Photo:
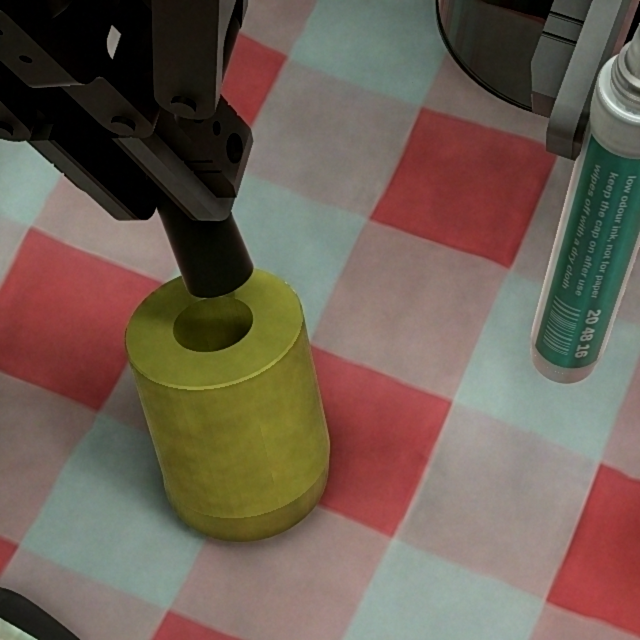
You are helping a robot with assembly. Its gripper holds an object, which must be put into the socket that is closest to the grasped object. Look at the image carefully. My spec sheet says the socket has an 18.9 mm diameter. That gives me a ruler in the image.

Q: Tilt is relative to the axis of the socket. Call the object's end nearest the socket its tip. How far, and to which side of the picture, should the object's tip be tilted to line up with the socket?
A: 6.6° to the left
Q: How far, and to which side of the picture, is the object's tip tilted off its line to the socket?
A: 6.6° to the right
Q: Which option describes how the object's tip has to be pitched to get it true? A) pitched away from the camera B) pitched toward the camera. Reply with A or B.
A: A
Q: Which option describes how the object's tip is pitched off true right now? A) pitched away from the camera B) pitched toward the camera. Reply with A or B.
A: B
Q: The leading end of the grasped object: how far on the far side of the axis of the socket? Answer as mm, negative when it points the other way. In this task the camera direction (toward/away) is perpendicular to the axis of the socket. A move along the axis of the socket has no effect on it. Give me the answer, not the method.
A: 0.3
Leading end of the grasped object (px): (220,277)
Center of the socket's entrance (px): (212,324)
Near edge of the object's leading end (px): (224,295)
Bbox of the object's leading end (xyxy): [186, 256, 254, 299]
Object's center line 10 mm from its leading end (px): (206,242)
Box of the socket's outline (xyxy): [172, 296, 253, 352]
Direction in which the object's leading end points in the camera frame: [0.29, 0.79, 0.55]
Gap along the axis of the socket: 12.8 mm
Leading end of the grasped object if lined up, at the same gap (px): (202,282)
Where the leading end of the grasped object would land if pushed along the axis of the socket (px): (230,318)
